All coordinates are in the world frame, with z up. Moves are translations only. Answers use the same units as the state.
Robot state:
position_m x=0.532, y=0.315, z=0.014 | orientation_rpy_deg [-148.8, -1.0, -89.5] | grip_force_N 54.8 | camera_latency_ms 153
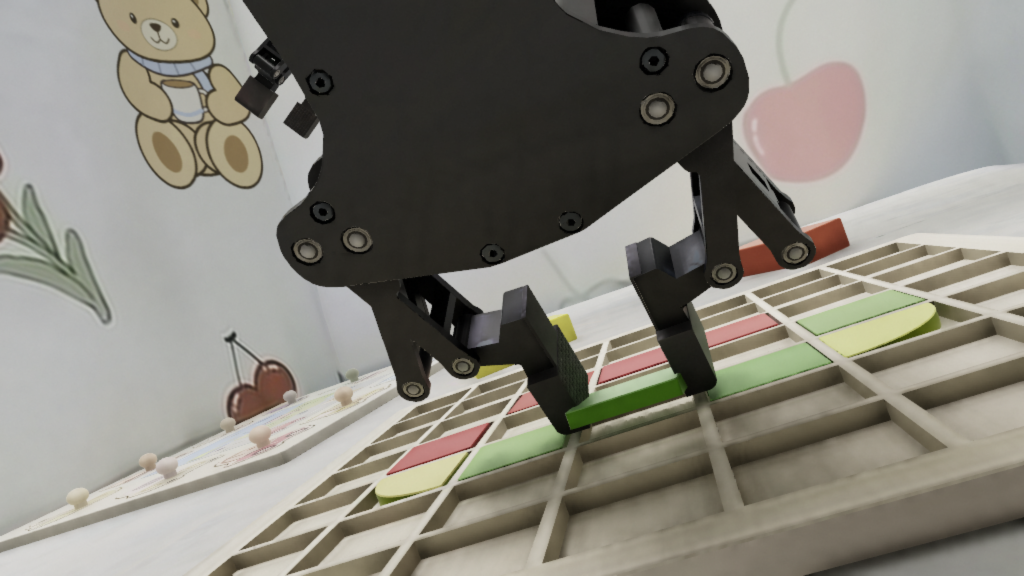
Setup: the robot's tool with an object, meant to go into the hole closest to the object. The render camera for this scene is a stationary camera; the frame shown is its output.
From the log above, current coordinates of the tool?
x=0.532, y=0.315, z=0.014
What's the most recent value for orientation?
[-148.8, -1.0, -89.5]
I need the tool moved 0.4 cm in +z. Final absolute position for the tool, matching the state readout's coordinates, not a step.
x=0.532, y=0.315, z=0.018
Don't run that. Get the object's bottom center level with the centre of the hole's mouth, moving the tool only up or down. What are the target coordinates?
x=0.532, y=0.315, z=0.011
